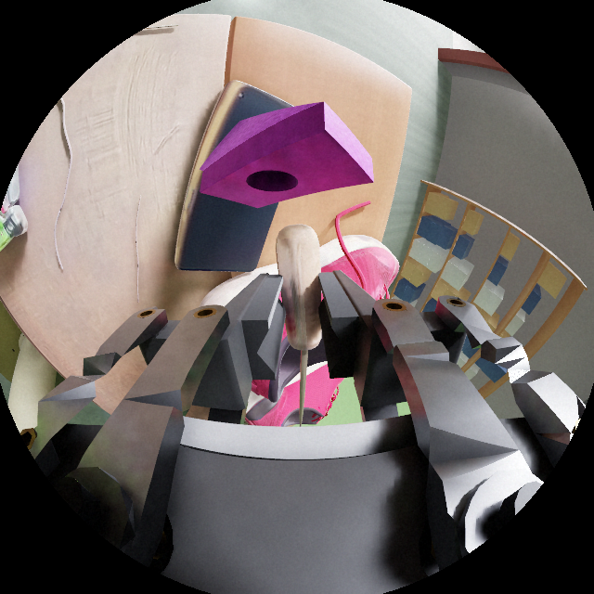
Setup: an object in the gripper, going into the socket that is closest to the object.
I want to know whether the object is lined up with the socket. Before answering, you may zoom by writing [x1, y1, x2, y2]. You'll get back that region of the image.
[190, 140, 470, 420]
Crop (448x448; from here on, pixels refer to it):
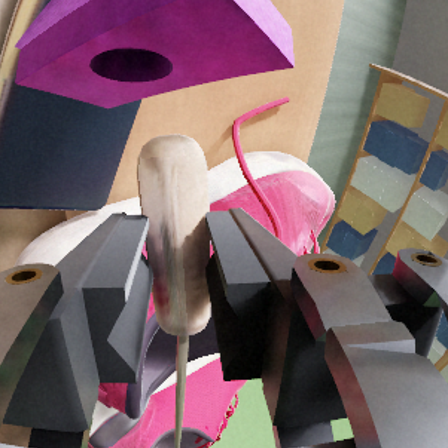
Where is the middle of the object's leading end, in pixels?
(169, 135)
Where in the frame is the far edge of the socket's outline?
(132, 82)
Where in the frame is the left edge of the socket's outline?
(89, 66)
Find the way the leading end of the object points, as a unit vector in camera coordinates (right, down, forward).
[-0.08, -0.93, -0.35]
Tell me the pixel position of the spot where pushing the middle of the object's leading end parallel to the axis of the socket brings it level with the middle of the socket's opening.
(171, 64)
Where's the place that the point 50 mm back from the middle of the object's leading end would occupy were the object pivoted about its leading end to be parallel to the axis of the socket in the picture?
(163, 294)
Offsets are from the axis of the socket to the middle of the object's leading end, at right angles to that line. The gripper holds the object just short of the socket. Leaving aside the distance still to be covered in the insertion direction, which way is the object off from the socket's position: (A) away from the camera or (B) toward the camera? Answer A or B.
B
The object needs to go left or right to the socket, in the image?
Left
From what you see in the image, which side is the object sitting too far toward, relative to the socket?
The right
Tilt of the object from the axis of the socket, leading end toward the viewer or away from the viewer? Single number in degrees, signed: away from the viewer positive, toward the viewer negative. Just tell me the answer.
-15
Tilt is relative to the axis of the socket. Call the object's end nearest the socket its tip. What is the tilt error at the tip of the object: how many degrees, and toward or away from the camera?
15° toward the camera
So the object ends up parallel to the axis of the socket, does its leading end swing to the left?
No
